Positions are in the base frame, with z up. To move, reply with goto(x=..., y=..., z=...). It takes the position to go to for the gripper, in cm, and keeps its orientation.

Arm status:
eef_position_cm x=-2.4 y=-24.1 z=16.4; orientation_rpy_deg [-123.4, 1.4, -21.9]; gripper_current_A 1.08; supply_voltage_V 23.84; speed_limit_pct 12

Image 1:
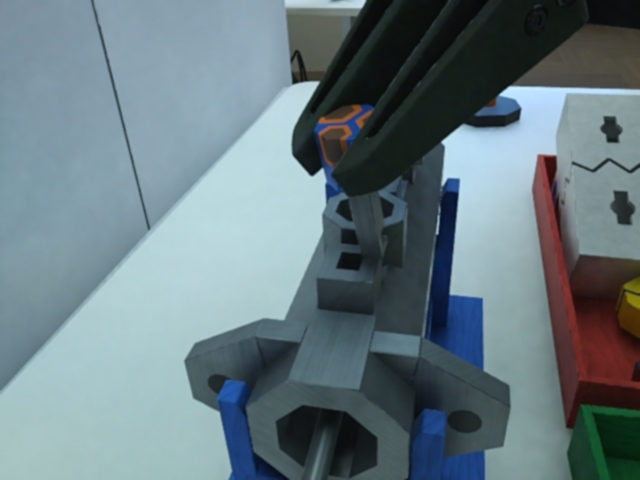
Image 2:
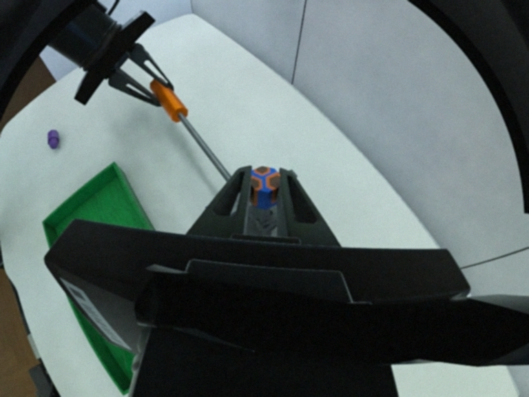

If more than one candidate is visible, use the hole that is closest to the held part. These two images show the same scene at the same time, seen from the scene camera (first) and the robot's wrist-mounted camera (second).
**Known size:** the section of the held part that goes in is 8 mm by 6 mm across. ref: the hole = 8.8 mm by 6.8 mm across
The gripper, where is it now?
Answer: x=-2.4 y=-24.1 z=16.4
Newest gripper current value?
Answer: 1.08 A
